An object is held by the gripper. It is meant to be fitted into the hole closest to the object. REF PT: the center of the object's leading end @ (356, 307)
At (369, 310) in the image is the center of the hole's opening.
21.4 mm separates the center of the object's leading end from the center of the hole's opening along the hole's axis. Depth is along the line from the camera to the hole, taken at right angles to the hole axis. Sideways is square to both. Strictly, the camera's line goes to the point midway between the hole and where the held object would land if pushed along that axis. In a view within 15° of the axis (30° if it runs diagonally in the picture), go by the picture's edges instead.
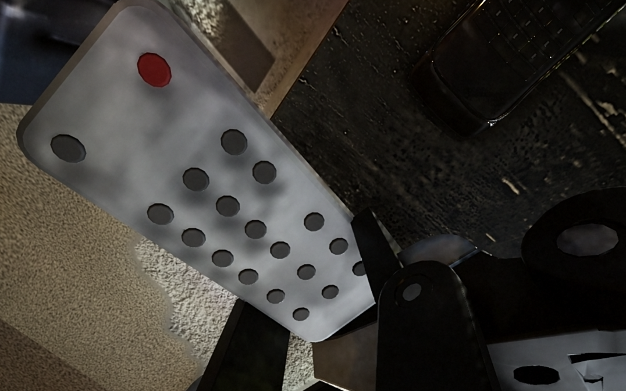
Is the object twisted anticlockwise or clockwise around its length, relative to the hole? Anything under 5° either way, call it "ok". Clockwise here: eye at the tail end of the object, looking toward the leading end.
Anticlockwise
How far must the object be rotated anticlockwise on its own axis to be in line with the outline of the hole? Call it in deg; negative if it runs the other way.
-11
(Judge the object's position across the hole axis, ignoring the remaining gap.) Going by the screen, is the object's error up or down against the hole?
The error is down on the screen.
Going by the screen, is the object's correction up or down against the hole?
The correction is up on the screen.
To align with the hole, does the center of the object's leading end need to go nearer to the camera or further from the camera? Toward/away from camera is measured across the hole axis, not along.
Further
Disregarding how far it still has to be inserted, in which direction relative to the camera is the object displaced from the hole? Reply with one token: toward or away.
toward
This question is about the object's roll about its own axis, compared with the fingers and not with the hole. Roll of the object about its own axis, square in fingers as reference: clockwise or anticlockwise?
Anticlockwise
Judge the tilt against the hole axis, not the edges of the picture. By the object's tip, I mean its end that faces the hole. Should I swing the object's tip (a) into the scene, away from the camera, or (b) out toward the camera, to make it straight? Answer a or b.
a
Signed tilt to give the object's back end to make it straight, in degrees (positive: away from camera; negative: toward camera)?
-9°
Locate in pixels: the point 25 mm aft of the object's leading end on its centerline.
(314, 270)
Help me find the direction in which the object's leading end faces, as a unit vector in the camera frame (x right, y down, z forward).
[0.62, 0.63, 0.47]
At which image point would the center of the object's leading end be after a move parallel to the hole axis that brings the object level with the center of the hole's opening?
(380, 327)
